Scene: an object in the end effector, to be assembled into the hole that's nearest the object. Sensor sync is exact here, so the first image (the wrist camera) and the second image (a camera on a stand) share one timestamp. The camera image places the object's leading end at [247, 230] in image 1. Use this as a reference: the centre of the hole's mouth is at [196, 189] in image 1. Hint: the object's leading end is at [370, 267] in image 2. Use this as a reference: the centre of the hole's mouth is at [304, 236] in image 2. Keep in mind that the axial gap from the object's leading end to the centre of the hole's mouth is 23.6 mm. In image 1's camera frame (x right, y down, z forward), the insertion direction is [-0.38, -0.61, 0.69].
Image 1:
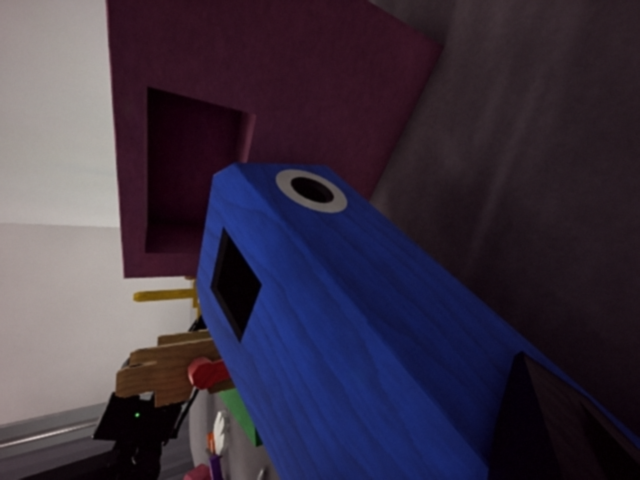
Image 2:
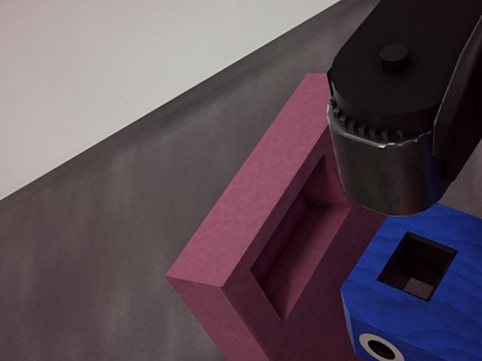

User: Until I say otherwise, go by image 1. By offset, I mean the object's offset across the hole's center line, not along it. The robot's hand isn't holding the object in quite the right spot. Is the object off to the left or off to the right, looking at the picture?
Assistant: It's off to the right.
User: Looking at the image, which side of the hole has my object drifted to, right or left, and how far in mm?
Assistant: Right, 12.7 mm
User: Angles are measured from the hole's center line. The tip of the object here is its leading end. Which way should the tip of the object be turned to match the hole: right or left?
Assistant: Right
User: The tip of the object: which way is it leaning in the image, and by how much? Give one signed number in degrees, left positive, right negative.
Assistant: 14°
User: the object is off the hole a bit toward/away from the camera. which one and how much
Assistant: away, 4.1 mm
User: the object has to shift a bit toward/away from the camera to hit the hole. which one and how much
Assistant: toward, 4.1 mm
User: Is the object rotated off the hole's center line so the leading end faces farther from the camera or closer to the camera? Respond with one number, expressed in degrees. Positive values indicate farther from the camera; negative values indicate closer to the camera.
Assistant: -10
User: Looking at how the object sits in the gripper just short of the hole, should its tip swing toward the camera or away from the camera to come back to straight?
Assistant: Its tip should swing 10° away from the camera.
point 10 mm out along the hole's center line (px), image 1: [198, 204]
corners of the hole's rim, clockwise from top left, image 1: [143, 85], [256, 114], [228, 253], [144, 253]
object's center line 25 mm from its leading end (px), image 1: [289, 288]
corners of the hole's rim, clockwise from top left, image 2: [324, 152], [351, 208], [283, 323], [249, 269]
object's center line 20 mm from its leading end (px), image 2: [421, 288]
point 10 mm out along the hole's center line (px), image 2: [326, 239]
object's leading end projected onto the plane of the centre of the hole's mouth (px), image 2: [317, 259]
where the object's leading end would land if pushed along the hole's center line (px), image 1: [234, 193]
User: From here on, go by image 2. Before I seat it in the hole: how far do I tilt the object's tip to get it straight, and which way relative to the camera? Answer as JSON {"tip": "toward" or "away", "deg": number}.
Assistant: {"tip": "away", "deg": 11}
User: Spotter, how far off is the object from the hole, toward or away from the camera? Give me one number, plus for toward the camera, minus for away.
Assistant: -10.8 mm
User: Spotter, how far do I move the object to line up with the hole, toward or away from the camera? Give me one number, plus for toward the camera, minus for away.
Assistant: +10.8 mm
